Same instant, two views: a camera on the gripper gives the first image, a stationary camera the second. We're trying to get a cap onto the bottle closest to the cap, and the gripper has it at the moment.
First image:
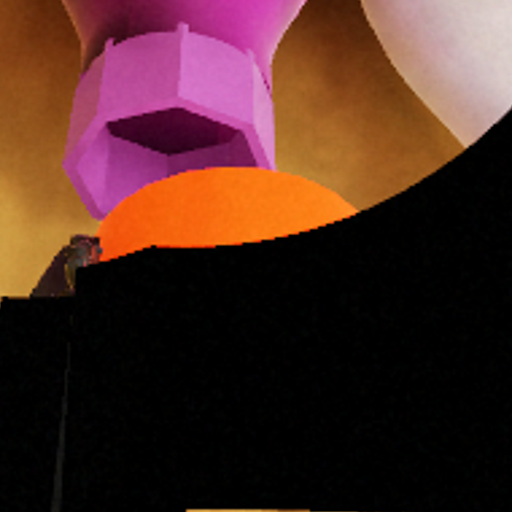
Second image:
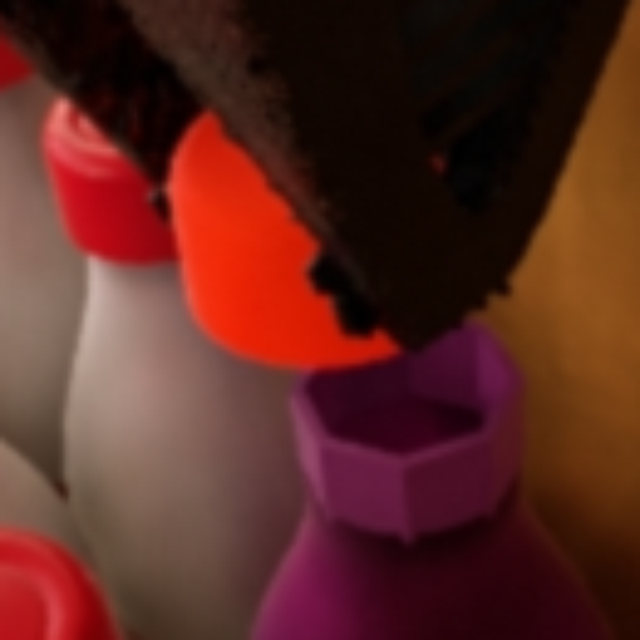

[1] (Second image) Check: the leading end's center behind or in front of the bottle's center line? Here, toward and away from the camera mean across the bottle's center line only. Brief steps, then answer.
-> The second image: leading end at (331, 269), bottle at (404, 383)
The first image: leading end at (233, 262), bottle at (169, 172)
Let g be the gap along the axis, d the offset away from the second image's camera, and s the offset to the right in the second image
s ≈ -6.4 mm
In the second image it looks 12.5 mm out along the axis: 0.73 g + 0.69 d + 0.02 s = 12.5
In the first image it looks 7.3 mm across the axis (right is positive): 0.75 d - 0.66 s = 7.3
Solving: g = 13.4 mm, d = 4.1 mm
So: Behind
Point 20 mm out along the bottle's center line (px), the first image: (159, 328)
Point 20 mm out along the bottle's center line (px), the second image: (393, 233)
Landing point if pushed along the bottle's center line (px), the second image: (342, 364)
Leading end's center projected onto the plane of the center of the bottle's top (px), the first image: (233, 163)
